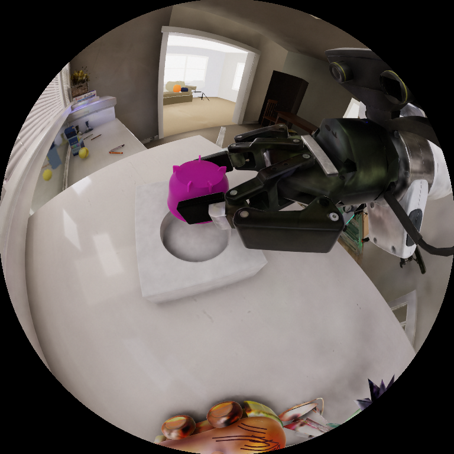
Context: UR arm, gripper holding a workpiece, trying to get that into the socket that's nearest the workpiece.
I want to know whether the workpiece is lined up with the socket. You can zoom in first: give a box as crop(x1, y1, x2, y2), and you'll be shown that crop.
crop(90, 150, 250, 310)
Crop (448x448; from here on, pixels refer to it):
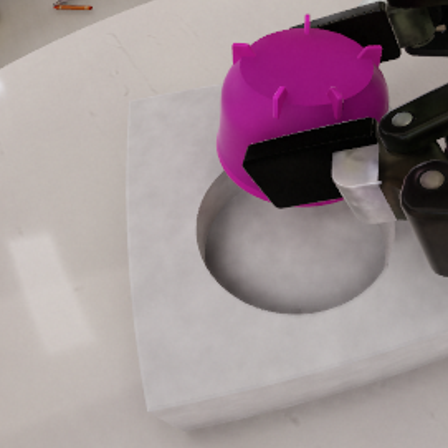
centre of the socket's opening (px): (295, 219)
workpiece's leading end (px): (303, 137)
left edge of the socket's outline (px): (196, 216)
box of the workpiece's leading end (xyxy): [216, 83, 388, 208]
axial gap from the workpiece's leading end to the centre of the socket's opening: 7 mm
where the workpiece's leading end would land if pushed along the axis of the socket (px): (302, 152)
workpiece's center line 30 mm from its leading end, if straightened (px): (307, 66)
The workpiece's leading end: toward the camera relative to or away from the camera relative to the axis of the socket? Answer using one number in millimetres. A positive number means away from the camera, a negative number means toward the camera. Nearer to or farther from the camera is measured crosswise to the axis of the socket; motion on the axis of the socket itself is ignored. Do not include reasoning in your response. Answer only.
29
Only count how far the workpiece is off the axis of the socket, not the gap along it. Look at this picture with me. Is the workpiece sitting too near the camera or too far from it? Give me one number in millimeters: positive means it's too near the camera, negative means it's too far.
-29 mm
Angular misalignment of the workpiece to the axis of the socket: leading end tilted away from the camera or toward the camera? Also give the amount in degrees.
0°
